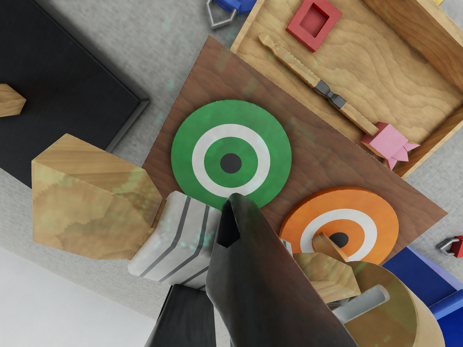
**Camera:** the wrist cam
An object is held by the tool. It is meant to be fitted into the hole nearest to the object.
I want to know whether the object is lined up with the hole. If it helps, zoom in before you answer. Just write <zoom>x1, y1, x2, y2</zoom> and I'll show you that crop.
<zoom>290, 217, 420, 347</zoom>
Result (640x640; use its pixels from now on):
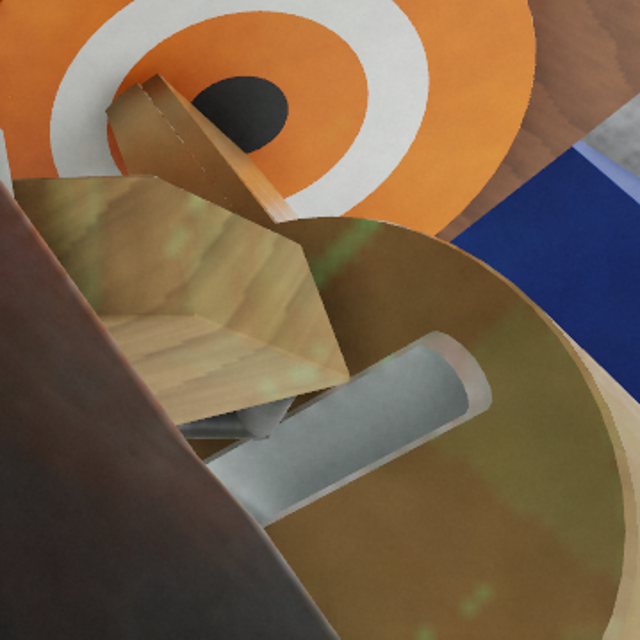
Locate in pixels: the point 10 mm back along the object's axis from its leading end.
(177, 387)
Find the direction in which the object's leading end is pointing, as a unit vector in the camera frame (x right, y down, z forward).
[0.82, 0.45, 0.35]
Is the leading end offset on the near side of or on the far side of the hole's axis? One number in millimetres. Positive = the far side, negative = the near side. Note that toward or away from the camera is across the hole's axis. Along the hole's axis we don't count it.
2.6
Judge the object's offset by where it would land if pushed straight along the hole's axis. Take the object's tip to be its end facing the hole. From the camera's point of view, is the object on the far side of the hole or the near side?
The far side
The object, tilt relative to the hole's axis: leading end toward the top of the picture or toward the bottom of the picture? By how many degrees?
up, 12.4 deg
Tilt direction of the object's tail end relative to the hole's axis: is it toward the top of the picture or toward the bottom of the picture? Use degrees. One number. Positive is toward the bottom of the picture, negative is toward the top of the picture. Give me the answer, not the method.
12.4
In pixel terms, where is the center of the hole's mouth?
(324, 442)
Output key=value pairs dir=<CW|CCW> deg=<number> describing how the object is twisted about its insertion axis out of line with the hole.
dir=CW deg=16.8
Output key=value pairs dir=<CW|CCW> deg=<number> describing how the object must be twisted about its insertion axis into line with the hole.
dir=CCW deg=16.8
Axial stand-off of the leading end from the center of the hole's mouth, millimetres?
2.3 mm
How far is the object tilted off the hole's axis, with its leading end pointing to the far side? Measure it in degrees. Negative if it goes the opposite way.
4.7
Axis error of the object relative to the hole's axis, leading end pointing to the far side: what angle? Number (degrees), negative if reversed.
4.7
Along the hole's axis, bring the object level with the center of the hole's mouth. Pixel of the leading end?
(283, 434)
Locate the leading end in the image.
(265, 419)
